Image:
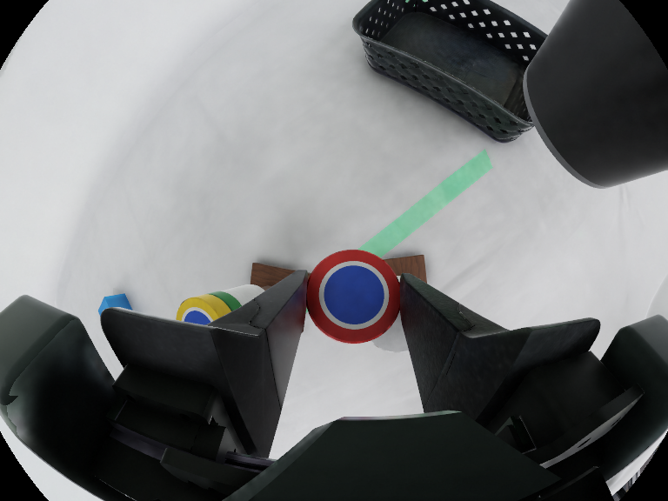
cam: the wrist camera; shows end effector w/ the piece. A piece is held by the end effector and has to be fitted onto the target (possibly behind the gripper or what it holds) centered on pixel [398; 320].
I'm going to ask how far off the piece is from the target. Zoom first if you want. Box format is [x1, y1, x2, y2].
[230, 190, 460, 420]
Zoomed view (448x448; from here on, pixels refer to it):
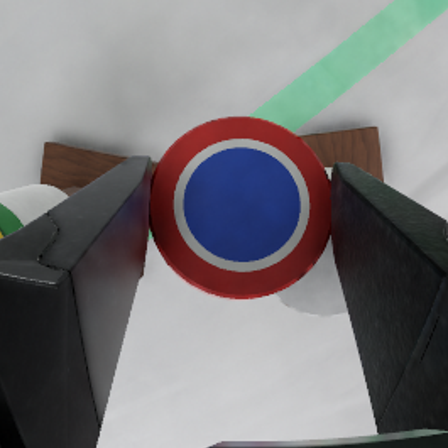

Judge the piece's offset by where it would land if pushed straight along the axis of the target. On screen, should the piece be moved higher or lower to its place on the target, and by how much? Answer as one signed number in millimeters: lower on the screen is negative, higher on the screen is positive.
-15 mm

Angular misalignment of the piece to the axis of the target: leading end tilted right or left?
Left

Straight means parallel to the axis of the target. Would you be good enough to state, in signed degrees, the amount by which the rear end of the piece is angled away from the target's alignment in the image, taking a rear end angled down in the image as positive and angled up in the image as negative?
-23°

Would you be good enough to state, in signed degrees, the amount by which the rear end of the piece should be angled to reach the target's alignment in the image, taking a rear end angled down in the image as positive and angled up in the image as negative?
+23°

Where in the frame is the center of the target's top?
(327, 253)

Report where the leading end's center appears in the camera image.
(237, 215)

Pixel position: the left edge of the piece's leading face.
(152, 208)

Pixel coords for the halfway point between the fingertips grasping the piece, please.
(241, 184)

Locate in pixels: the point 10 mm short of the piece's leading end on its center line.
(241, 206)

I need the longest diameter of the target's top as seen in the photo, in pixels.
141 px

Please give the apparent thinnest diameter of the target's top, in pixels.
134 px

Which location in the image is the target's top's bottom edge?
(323, 319)

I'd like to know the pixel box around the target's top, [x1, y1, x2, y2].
[257, 183, 397, 318]

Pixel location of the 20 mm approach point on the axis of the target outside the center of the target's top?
(330, 275)

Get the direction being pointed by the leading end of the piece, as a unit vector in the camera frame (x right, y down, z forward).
[-0.01, 0.38, 0.93]

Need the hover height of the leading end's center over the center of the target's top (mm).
23 mm

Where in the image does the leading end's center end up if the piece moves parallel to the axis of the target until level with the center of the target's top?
(248, 199)

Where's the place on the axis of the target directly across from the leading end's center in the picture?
(331, 279)
